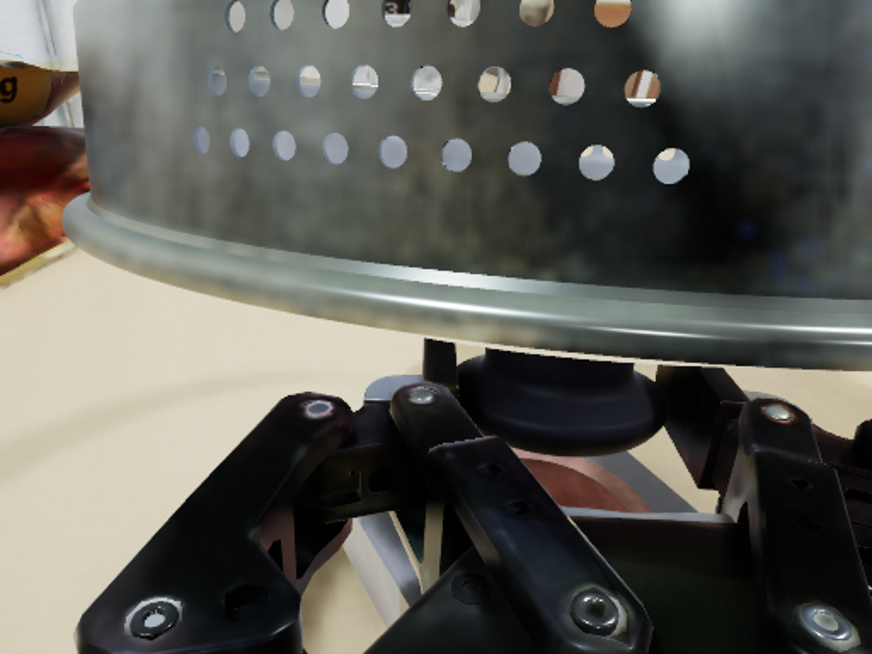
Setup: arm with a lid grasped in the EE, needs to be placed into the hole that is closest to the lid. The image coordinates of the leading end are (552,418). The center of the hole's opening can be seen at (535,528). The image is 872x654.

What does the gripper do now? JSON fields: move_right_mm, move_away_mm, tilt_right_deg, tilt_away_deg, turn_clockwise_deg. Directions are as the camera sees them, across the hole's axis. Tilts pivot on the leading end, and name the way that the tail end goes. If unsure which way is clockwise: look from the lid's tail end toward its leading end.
{"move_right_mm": 0.4, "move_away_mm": -2.5, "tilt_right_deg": 3, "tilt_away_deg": -14, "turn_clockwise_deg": 0}
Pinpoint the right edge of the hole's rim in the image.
(643,552)
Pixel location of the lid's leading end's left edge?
(459,405)
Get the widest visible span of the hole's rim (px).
216 px
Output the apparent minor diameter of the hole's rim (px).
157 px
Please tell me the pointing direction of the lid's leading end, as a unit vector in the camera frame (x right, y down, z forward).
[-0.04, 0.96, 0.28]
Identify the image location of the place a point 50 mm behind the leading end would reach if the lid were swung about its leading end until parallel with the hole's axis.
(582,232)
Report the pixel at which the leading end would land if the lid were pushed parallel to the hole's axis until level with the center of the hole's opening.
(535,522)
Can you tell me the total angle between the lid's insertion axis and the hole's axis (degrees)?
14°
